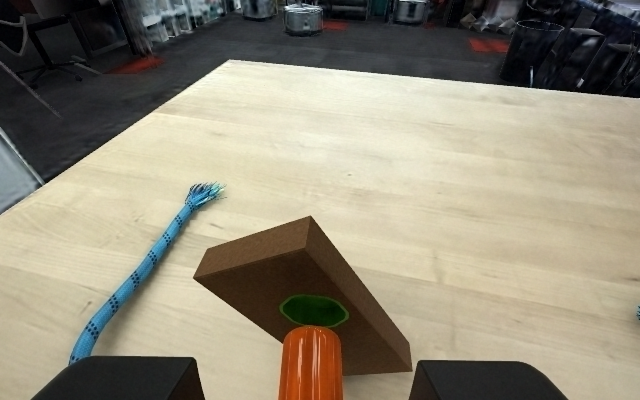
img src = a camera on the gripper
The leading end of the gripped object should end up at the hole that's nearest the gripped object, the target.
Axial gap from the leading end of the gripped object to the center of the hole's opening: 10 mm
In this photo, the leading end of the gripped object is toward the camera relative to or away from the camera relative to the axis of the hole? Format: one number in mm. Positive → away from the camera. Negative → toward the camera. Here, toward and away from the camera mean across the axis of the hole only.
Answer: 4
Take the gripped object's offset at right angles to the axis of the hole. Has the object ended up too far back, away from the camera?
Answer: Yes
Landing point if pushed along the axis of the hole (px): x=314, y=315
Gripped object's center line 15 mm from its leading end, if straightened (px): x=308, y=364
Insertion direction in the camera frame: [0.10, -0.67, 0.73]
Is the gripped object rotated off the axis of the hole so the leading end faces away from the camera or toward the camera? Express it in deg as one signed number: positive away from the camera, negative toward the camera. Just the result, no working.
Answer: -0.9
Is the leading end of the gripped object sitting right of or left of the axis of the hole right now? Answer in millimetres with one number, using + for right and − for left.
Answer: 1
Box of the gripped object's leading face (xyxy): [288, 323, 335, 342]
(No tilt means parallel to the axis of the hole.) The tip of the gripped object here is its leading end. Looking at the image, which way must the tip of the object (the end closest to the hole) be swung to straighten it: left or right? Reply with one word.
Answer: right
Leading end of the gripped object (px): x=312, y=333
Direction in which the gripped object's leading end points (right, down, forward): [0.01, -0.69, 0.72]
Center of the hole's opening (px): x=313, y=312
